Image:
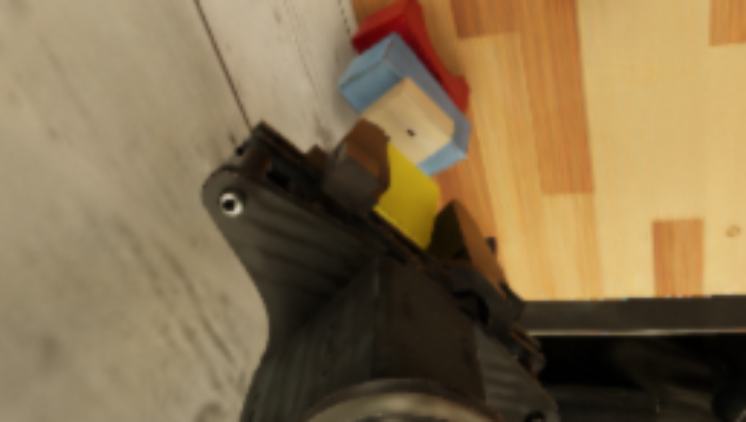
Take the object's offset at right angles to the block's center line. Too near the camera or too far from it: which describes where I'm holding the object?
Too near the camera.
